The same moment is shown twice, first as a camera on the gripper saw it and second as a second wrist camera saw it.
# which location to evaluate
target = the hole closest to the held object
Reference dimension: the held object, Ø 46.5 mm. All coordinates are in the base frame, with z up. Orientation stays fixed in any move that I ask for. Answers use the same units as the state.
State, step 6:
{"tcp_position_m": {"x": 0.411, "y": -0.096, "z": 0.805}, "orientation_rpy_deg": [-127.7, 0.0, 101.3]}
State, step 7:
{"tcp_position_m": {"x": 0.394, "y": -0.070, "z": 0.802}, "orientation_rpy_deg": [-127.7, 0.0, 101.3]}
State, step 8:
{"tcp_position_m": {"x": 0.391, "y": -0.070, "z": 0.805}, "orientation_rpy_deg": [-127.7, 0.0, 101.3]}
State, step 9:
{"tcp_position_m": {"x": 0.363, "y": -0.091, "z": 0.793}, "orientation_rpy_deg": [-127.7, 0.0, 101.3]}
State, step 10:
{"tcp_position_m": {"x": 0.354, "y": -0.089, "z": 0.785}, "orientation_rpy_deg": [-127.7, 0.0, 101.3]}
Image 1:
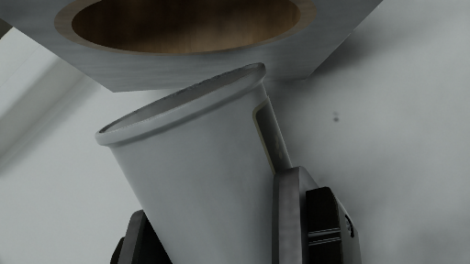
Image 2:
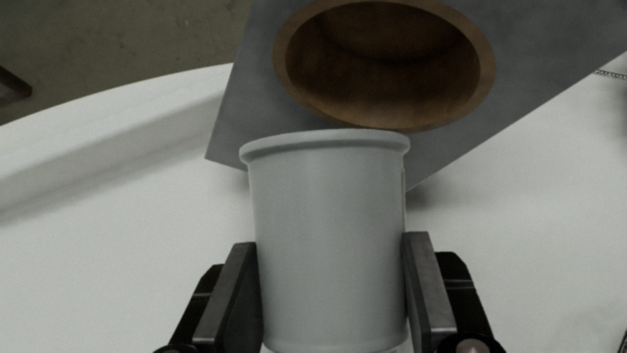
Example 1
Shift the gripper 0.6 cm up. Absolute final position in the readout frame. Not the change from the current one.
{"x": 0.354, "y": -0.089, "z": 0.791}
